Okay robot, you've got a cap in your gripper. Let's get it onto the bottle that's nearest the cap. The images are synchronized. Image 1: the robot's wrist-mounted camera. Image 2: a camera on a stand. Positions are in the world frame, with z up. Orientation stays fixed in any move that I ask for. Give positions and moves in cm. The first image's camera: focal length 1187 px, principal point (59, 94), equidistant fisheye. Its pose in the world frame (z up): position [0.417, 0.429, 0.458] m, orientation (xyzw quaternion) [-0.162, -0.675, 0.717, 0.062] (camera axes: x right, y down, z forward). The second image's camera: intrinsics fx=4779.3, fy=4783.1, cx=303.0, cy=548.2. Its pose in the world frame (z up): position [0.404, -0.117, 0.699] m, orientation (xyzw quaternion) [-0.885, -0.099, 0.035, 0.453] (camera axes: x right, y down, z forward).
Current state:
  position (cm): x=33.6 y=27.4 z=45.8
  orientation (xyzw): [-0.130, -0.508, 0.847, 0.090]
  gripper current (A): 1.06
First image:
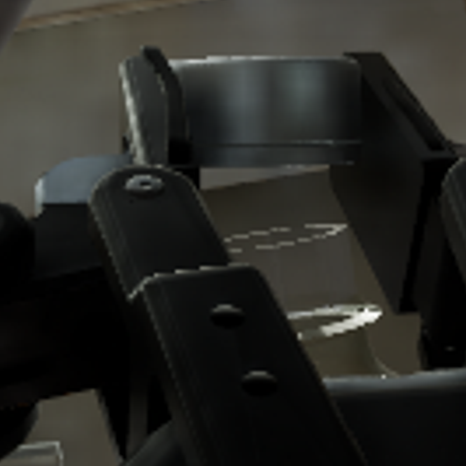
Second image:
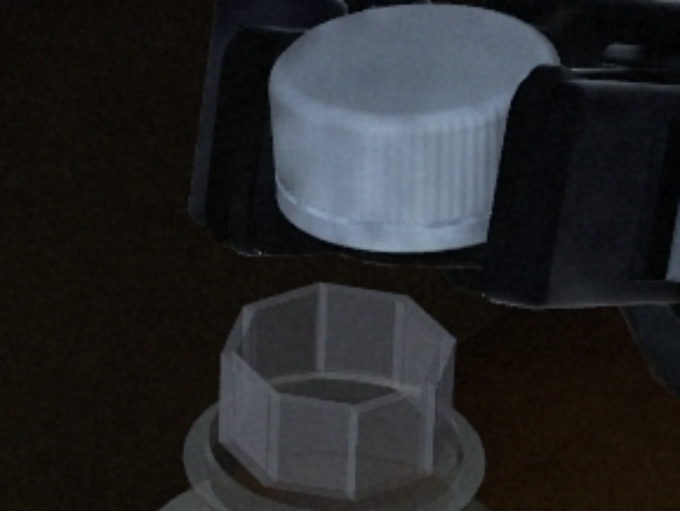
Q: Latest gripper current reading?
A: 1.06 A
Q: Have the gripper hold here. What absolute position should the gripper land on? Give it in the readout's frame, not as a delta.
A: x=33.6 y=27.4 z=45.8
